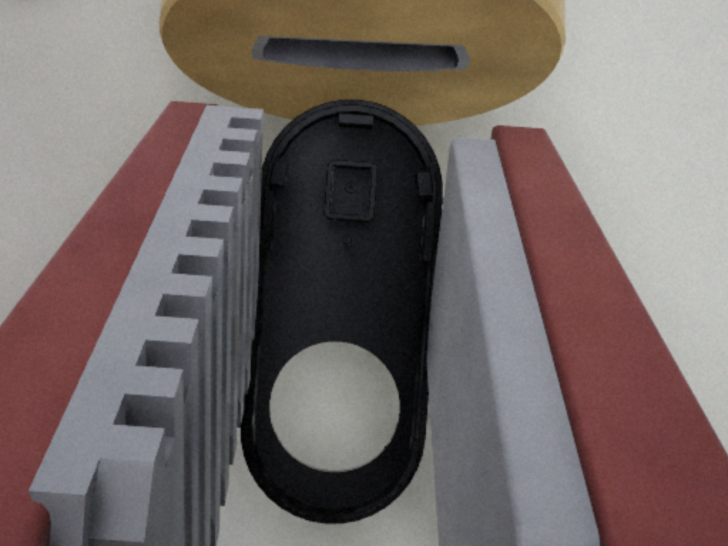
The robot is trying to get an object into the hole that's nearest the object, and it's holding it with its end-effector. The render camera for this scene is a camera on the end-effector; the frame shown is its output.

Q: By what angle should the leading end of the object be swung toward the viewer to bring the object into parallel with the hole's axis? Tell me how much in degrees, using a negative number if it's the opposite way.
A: -13
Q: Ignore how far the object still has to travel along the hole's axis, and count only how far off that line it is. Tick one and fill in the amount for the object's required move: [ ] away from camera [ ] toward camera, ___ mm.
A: Away from camera, 2 mm
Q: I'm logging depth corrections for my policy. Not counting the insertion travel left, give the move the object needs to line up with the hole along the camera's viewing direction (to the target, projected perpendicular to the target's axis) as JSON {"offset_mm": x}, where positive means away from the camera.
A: {"offset_mm": 2}
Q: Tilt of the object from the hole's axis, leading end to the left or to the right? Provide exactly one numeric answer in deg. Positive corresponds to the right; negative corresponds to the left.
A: 2
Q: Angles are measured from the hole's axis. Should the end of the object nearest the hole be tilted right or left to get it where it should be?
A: left
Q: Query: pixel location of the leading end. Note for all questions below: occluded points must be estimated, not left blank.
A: (357, 99)
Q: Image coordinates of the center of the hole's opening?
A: (360, 55)
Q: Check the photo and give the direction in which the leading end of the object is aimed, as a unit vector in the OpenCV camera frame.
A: [0.08, -1.00, 0.02]
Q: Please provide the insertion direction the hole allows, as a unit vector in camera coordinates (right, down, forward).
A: [0.05, -0.97, 0.25]
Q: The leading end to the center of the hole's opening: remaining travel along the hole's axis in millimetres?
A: 4 mm
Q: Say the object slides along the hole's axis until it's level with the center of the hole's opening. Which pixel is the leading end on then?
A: (360, 46)
